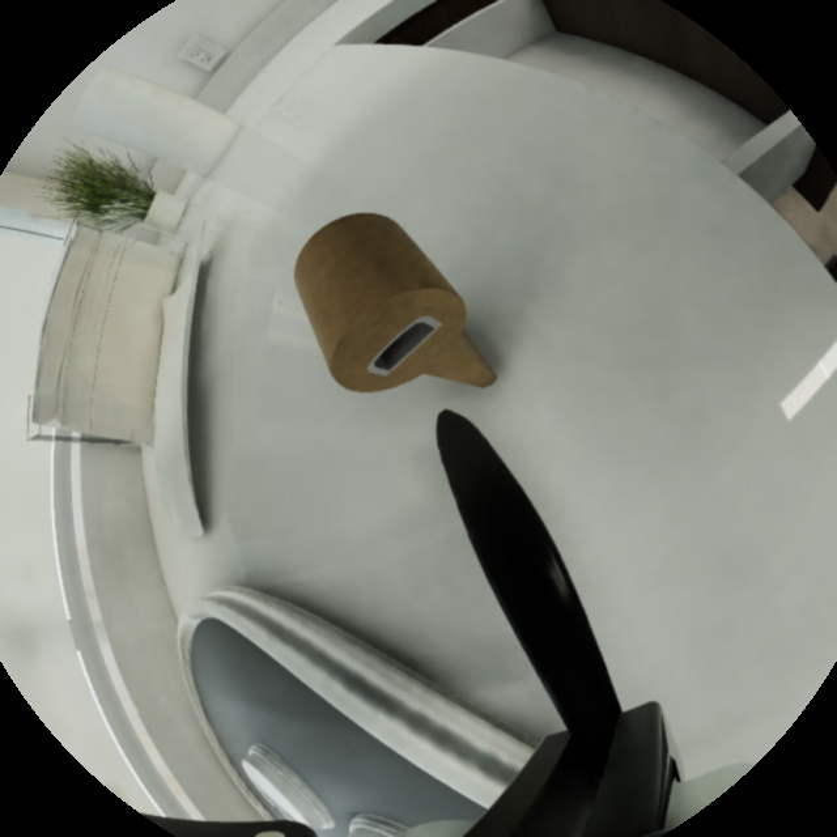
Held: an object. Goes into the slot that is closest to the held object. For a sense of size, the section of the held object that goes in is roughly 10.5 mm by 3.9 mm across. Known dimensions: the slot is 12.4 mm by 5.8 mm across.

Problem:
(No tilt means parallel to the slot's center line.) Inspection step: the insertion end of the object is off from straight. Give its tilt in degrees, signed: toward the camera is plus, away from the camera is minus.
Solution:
-2°
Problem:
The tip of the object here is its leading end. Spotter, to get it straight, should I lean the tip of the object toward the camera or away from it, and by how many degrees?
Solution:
Toward the camera, 2°
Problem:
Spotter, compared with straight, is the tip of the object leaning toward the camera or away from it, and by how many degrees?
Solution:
Away from the camera, 2°
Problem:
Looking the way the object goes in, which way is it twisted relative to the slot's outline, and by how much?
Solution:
Clockwise, 17°
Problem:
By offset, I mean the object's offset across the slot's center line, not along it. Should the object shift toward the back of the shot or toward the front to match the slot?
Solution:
Toward the front
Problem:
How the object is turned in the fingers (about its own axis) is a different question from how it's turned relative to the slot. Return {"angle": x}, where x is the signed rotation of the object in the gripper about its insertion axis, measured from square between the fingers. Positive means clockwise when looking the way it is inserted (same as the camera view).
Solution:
{"angle": 13}
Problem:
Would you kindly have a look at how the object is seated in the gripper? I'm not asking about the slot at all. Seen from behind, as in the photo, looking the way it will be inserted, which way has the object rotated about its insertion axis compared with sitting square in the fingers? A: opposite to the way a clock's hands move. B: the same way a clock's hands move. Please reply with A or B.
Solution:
B
